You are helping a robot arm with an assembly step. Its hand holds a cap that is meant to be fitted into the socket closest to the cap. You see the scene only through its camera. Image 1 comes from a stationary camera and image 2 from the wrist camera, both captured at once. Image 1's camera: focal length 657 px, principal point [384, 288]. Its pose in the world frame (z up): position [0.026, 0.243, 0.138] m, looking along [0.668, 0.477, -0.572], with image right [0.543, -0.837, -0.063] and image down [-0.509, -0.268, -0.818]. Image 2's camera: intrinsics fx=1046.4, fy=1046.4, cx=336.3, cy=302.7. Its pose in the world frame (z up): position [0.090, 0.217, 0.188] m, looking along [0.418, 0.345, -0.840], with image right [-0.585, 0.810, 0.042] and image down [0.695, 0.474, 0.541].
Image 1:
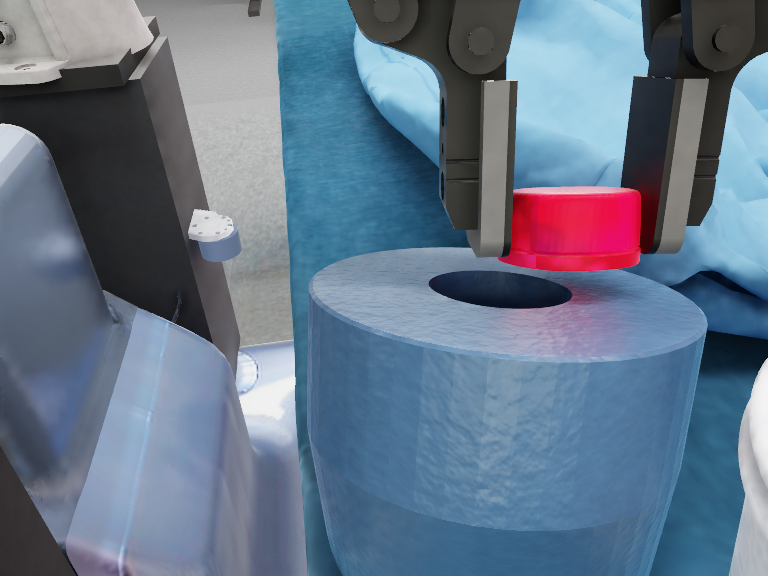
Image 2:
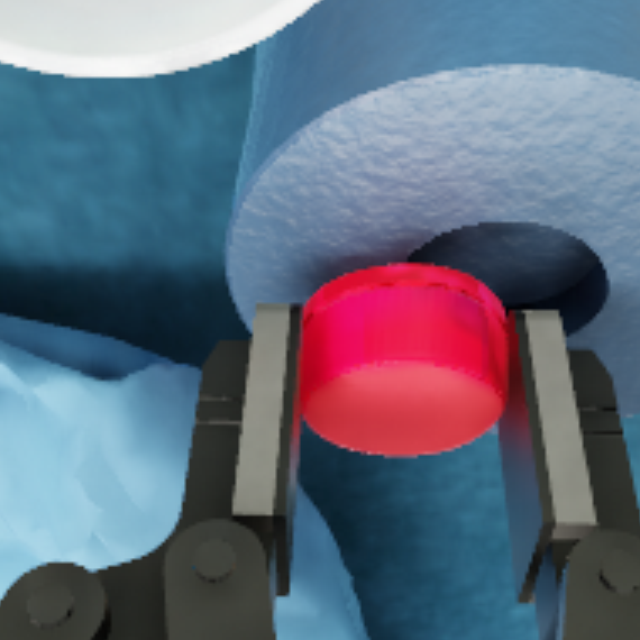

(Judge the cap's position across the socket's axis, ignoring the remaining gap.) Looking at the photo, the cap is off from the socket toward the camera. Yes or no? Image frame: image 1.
No
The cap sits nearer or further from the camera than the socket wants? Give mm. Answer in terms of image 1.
Further, 5 mm.
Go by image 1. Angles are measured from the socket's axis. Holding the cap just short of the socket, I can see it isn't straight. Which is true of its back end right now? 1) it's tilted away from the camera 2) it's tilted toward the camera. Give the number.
1
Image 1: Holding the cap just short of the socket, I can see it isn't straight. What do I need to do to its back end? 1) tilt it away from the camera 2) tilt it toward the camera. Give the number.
2
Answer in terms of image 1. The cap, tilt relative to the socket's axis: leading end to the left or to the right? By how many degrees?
4° right
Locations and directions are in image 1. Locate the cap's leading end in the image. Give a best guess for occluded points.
[566, 260]
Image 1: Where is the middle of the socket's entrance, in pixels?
[499, 287]
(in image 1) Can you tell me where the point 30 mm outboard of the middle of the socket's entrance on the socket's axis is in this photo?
[512, 156]
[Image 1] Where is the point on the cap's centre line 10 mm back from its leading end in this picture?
[568, 217]
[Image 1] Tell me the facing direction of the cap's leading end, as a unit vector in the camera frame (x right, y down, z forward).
[0.01, 0.98, 0.20]
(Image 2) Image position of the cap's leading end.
[403, 322]
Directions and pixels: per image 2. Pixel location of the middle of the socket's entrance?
[501, 291]
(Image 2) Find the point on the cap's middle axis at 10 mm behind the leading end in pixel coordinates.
[403, 378]
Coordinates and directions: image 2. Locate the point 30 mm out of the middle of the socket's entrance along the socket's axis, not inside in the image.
[505, 456]
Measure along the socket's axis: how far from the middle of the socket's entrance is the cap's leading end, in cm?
0.7 cm
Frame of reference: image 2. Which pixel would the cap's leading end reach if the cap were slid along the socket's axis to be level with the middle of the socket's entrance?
[404, 287]
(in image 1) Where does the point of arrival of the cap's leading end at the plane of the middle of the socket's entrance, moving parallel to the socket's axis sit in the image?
[563, 288]
